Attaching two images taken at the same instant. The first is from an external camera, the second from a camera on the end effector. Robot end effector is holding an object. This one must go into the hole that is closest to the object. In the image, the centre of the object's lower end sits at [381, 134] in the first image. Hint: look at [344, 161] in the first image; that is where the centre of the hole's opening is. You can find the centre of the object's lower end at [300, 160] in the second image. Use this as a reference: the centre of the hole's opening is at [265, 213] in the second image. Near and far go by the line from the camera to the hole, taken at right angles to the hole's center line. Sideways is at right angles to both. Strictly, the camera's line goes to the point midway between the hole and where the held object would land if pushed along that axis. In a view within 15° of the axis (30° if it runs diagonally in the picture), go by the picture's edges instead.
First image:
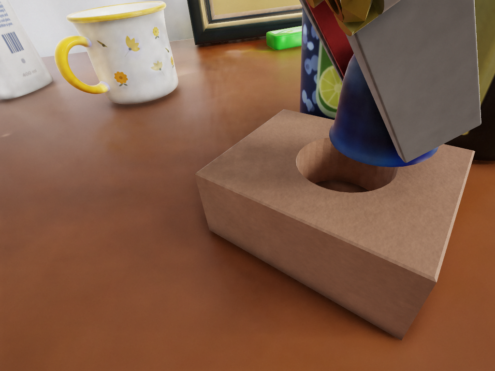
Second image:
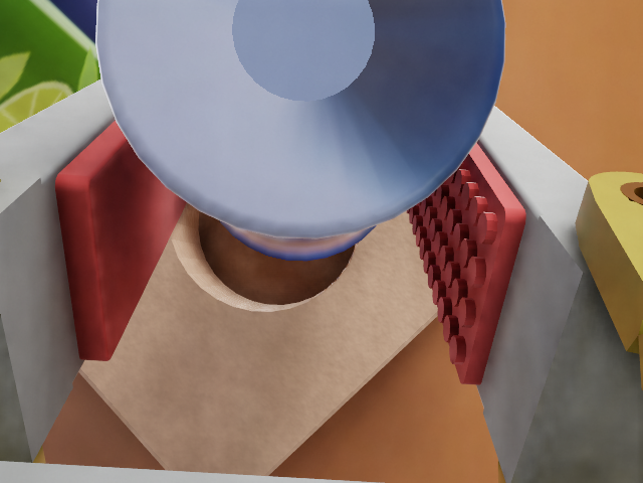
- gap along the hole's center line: 17.6 mm
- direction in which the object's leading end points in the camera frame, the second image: [-0.04, 0.01, 1.00]
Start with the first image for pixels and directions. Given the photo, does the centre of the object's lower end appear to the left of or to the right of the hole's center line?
right
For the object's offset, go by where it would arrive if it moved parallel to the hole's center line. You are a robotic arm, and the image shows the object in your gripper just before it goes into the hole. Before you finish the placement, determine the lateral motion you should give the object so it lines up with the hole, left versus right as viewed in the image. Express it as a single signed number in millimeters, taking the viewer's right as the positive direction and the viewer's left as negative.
-12.8 mm
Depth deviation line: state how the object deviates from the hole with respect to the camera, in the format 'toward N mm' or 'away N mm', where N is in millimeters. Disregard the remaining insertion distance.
toward 3.0 mm
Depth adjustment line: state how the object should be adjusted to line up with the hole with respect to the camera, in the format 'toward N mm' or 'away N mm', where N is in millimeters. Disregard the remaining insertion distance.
away 3.0 mm
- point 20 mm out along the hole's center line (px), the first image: [350, 123]
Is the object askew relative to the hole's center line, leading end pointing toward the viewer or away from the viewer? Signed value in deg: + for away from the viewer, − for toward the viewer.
5
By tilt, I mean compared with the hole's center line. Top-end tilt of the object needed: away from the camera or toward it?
The top end needs tilting 5° away from the camera.
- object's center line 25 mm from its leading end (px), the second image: [300, 137]
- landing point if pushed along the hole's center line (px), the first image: [373, 168]
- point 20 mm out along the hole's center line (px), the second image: [253, 203]
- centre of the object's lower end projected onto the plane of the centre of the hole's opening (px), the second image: [304, 174]
